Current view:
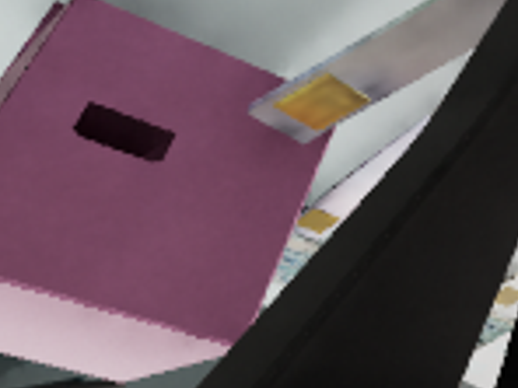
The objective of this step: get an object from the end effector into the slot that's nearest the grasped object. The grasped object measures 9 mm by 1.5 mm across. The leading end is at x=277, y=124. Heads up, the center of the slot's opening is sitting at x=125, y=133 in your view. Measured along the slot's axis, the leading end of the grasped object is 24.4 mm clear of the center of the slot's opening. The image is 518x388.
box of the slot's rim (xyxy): [69, 100, 176, 165]
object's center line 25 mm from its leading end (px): x=422, y=40
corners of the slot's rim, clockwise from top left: x=89, y=100, x=176, y=133, x=159, y=165, x=69, y=133
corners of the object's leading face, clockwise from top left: x=249, y=104, x=306, y=135, x=303, y=144, x=246, y=112
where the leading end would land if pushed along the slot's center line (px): x=207, y=165
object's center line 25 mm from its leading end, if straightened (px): x=366, y=71

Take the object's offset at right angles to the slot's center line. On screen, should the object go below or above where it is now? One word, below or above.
above

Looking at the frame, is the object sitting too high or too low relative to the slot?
Too low

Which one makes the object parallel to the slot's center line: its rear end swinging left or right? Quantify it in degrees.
left, 15 degrees

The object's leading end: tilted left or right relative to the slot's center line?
left

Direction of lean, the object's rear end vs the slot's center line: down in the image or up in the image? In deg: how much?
up, 14 degrees
